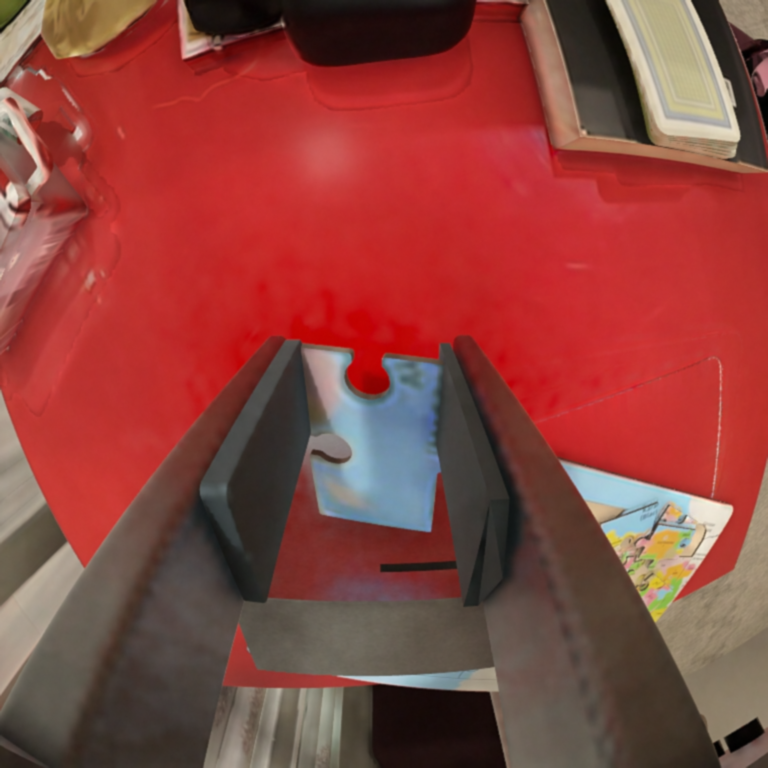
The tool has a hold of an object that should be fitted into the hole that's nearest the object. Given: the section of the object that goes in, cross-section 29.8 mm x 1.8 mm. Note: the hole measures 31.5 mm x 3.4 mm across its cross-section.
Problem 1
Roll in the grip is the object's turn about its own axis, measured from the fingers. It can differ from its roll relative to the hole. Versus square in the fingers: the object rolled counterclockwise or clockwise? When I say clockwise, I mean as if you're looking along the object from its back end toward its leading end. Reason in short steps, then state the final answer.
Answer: Across its leading end, its midline runs from (320, 511) to (428, 532)
Square in the fingers, that would run from (318, 520) to (429, 522)
So it's rolled about 13° clockwise
Final answer: clockwise
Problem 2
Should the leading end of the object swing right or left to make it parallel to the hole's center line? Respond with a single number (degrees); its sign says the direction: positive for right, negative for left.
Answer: +2
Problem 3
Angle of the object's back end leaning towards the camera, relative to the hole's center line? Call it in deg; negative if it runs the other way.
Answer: +17
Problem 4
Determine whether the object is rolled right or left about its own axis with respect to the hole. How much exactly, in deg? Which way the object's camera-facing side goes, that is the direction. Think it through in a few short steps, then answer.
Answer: Across its leading end, its midline runs from (320, 511) to (428, 532)
Matched to the hole, that would run from (318, 521) to (429, 521)
So it's rolled about 14° left
Final answer: left, 14°
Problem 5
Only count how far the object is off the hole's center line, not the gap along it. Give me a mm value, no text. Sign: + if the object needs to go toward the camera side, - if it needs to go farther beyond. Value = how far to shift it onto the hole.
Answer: 2.3
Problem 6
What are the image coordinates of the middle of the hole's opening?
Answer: (437, 565)
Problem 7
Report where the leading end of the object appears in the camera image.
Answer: (373, 522)
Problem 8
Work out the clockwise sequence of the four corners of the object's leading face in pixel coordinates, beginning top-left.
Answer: (321, 509), (429, 529), (428, 535), (319, 514)
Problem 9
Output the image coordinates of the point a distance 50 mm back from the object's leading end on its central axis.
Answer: (372, 353)
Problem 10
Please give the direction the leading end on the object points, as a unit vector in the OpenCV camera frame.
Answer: [-0.01, 0.83, 0.55]
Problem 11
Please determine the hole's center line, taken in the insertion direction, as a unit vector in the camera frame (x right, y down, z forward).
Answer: [0.01, 0.96, 0.29]
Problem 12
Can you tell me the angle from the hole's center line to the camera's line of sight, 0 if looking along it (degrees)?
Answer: 47°
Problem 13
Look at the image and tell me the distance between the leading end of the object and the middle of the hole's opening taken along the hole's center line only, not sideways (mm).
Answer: 13.2 mm
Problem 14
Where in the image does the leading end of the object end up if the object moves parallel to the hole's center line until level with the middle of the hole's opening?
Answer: (374, 559)
